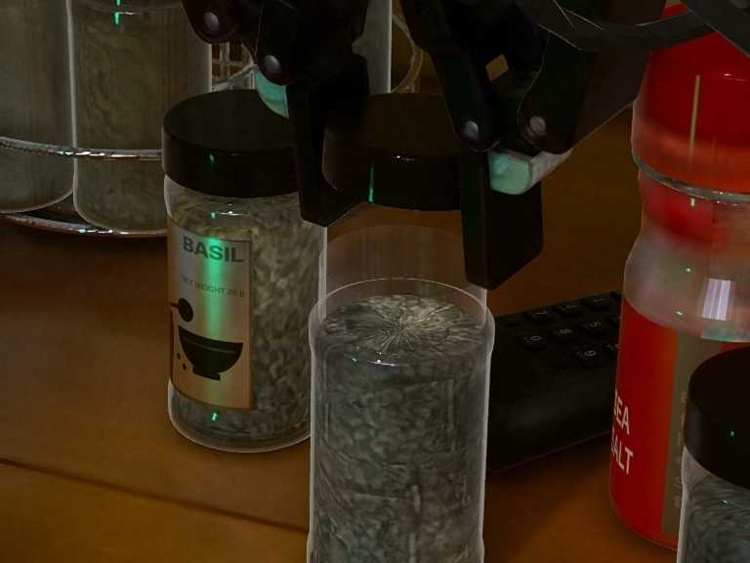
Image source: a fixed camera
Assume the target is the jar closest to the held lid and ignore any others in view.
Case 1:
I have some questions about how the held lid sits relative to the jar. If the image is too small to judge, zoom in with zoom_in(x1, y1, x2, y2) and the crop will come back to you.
zoom_in(160, 0, 570, 410)
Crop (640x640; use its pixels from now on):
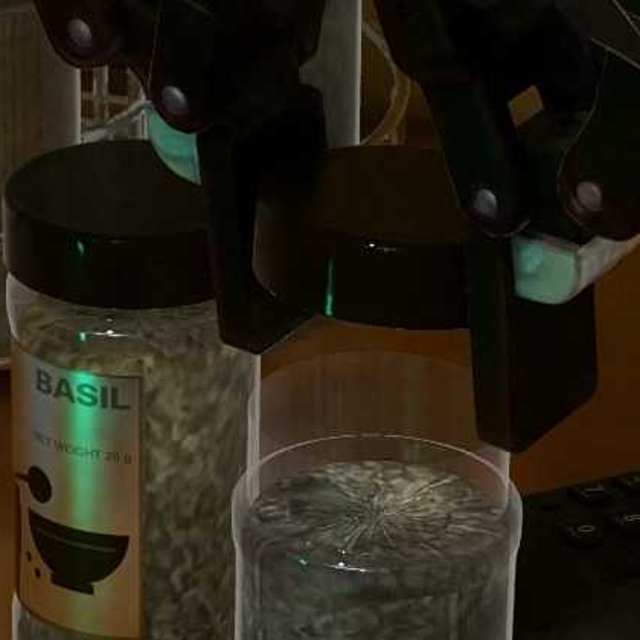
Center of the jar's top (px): (377, 493)
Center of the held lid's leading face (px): (402, 274)
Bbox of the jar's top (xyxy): [234, 430, 522, 561]
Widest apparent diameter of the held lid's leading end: 301 px
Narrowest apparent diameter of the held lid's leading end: 107 px
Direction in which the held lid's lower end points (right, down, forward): [-0.07, 0.92, 0.39]
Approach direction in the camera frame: [-0.02, 0.90, 0.44]
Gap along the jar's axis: 0.0356 m
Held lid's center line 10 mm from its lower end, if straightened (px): (404, 212)
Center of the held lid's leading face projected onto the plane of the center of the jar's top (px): (396, 489)

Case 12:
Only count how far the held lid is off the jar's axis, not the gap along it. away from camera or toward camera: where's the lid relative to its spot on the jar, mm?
away from camera, 1.6 mm

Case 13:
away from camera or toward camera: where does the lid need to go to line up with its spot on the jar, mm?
toward camera, 1.6 mm

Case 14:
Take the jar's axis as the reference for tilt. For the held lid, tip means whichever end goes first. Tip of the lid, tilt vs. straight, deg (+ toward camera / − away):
3°

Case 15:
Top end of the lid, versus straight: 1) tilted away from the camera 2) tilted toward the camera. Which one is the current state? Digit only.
1

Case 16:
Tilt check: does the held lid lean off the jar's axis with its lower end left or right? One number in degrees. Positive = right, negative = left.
-3

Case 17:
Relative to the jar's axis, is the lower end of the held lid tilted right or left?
Left
